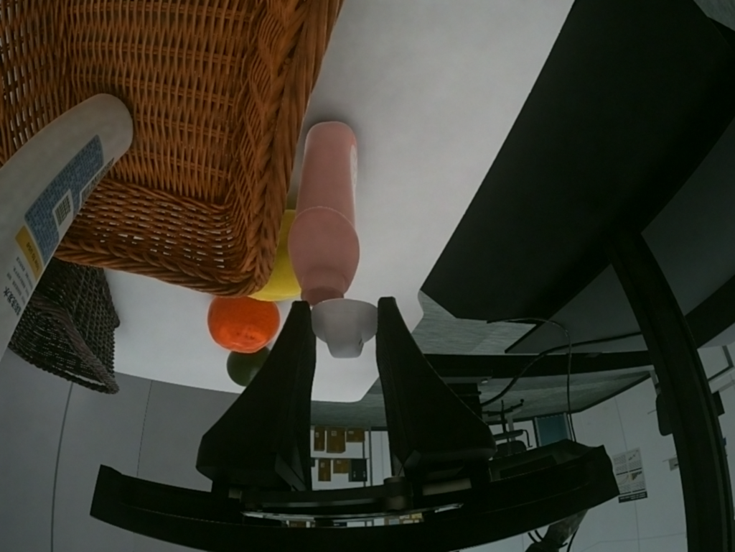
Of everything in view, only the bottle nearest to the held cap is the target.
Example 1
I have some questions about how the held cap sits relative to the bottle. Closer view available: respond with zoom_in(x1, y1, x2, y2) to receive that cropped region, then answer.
zoom_in(250, 220, 430, 400)
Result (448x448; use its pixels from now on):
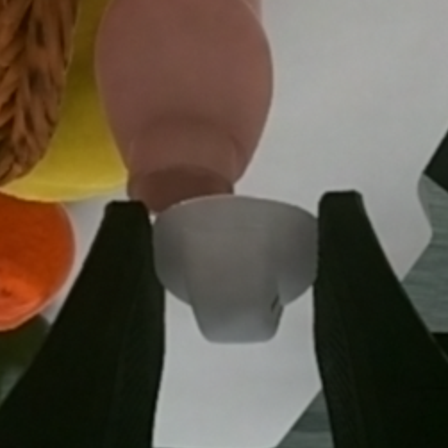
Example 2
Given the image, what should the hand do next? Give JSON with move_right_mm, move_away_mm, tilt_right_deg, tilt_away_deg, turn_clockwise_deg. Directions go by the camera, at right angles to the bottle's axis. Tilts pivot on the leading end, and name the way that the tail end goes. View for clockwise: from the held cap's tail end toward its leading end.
{"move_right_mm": -9.8, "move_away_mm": 3.1, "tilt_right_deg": 0, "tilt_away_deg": -8, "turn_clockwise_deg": 0}
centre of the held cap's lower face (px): (237, 226)
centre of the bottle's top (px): (180, 193)
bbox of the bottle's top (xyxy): [125, 162, 235, 221]
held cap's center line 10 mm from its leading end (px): (236, 284)
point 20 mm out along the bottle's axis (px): (175, 298)
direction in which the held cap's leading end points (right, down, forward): [-0.02, -0.88, 0.47]
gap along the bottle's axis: 8 mm
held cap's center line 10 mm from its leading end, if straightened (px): (236, 280)
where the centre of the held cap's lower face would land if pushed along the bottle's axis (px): (237, 186)
